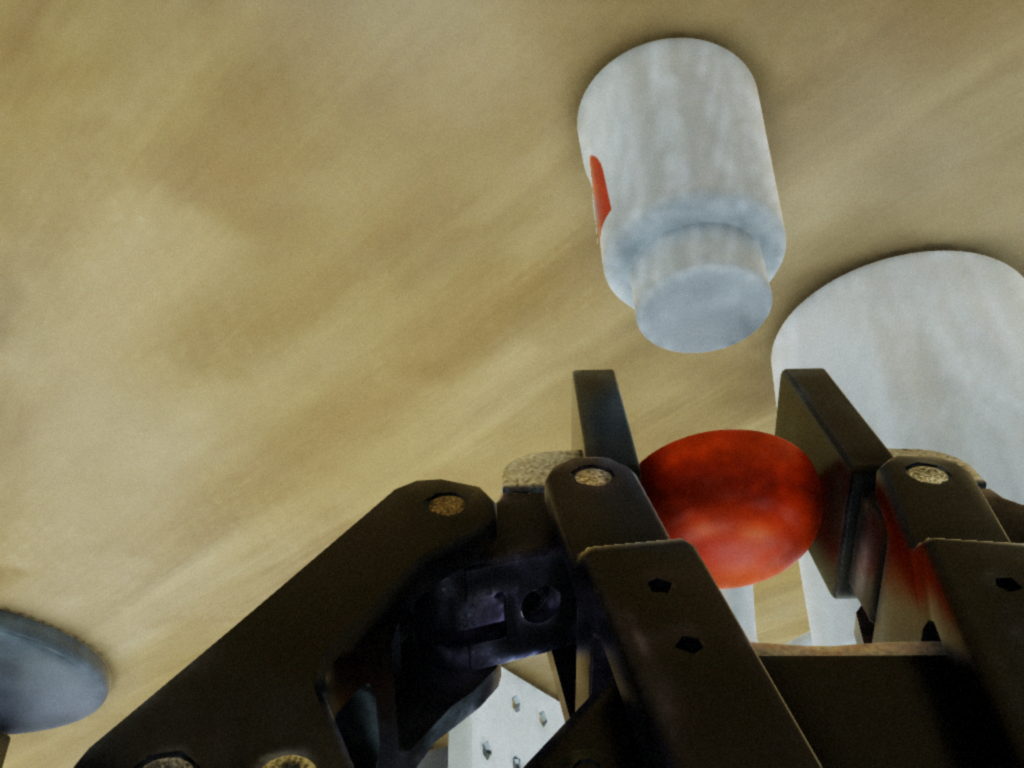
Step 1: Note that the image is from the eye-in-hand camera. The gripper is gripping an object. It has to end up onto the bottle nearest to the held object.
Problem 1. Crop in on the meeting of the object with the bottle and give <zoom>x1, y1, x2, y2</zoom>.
<zoom>470, 100, 990, 620</zoom>
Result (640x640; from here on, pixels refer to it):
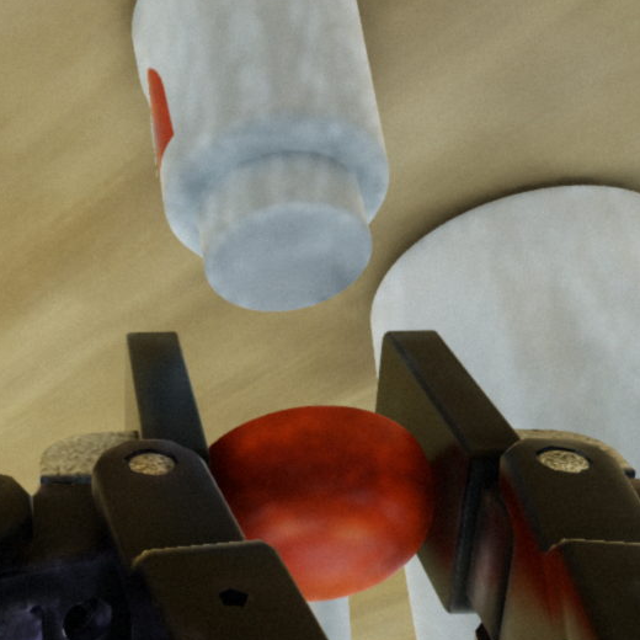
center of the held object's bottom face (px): [305, 482]
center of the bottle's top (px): [288, 263]
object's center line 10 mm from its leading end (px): [318, 548]
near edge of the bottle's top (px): [278, 207]
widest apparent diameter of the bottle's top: 172 px
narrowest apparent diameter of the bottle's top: 106 px
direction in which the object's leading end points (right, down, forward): [-0.01, -0.71, 0.71]
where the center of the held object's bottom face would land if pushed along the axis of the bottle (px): [274, 310]
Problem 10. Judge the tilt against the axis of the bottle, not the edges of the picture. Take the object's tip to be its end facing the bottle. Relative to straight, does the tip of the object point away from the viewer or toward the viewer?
away
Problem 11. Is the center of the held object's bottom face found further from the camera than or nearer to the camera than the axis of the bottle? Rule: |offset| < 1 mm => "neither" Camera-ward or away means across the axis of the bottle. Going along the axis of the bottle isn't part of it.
further
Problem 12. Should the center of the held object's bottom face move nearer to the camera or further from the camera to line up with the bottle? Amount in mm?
nearer, 9.7 mm
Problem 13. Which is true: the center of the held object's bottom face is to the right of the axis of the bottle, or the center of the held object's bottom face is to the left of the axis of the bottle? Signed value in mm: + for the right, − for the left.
-2.9
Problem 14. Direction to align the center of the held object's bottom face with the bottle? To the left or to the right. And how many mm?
right, 2.9 mm
